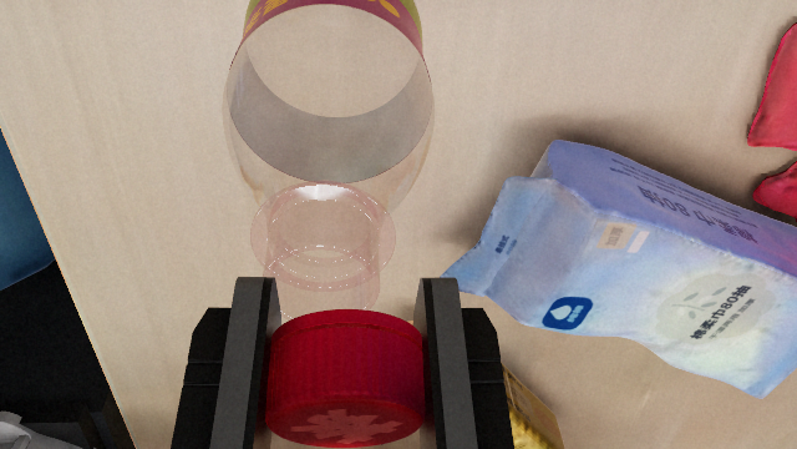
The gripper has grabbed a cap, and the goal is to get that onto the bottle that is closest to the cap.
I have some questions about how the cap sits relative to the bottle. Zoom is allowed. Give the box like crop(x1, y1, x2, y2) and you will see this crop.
crop(180, 119, 510, 449)
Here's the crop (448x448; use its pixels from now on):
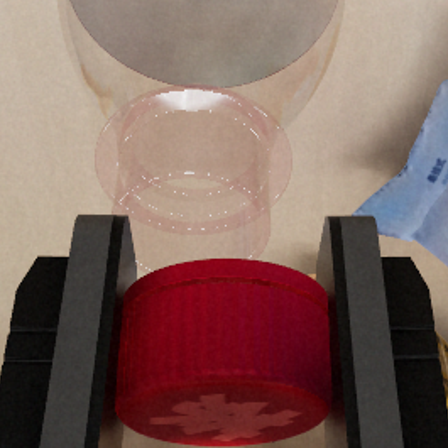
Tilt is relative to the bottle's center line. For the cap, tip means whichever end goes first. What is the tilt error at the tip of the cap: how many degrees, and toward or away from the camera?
15° toward the camera
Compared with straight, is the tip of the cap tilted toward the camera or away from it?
The tip is tilted 15° toward the camera.
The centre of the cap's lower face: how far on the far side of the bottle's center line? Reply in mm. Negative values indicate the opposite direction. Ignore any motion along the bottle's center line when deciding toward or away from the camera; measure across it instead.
0.3
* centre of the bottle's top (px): [191, 231]
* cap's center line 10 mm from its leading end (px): [225, 373]
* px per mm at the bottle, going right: 6.5
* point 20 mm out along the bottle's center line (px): [186, 336]
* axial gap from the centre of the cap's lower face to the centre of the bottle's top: 14.3 mm
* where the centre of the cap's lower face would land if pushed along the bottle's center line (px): [226, 233]
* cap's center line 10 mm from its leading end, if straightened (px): [226, 363]
